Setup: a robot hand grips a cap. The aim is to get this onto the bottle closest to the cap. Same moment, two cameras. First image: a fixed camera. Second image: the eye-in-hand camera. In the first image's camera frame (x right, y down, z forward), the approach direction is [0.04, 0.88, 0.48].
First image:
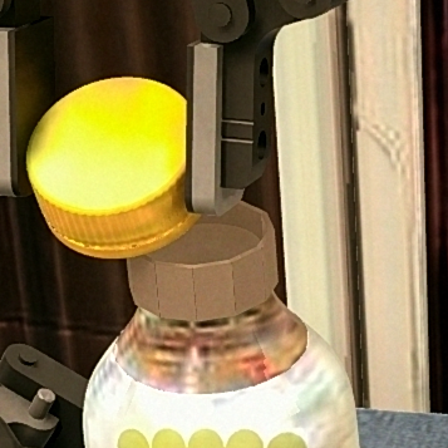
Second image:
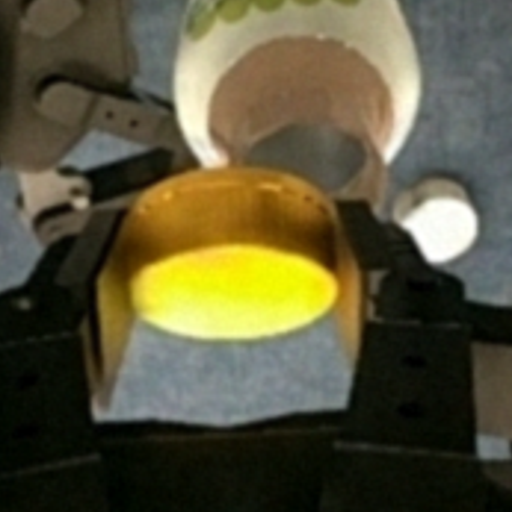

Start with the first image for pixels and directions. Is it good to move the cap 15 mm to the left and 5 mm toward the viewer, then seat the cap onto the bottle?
Not yet. That move goes the wrong way. Swing the cap's rear end 9 degrees to the right and 24 degrees away from the viewer, pivoting on its leading end. Move the cap 15 mm to the right and 5 mm toward the viewer. Then slide it straight on.
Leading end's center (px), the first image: [128, 189]
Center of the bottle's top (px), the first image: [199, 231]
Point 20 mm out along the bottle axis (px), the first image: [192, 151]
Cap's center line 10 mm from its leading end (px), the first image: [118, 161]
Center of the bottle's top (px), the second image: [307, 187]
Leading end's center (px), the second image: [232, 220]
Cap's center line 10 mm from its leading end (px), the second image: [232, 266]
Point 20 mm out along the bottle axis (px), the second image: [316, 245]
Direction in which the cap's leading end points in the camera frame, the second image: [-0.05, -0.80, 0.60]
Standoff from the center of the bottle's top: 10 mm
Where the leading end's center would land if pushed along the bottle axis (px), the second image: [232, 193]
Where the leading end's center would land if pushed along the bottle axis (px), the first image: [132, 227]
